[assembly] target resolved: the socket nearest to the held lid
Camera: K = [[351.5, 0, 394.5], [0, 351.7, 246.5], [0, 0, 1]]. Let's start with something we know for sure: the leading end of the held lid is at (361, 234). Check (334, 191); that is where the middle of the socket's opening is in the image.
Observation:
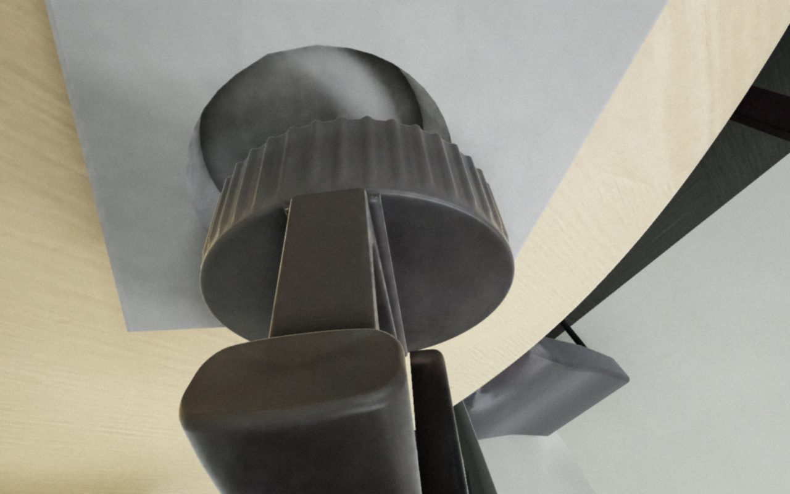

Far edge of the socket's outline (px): (364, 277)
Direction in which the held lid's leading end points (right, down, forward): [-0.10, -0.78, 0.62]
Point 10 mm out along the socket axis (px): (340, 210)
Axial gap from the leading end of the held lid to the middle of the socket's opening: 13.3 mm
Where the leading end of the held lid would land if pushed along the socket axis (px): (351, 207)
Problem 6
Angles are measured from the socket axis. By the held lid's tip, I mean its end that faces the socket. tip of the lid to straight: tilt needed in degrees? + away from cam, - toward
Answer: +9°
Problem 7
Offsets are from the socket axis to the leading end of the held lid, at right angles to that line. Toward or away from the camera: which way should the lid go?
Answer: Toward the camera
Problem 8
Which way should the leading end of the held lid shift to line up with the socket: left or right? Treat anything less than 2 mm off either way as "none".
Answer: Left
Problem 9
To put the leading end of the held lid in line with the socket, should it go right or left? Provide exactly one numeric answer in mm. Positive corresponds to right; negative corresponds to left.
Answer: -3.3
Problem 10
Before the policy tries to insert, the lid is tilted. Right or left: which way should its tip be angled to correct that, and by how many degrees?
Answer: Left, 12 degrees
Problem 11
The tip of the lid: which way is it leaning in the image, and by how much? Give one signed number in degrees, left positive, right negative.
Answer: -12°
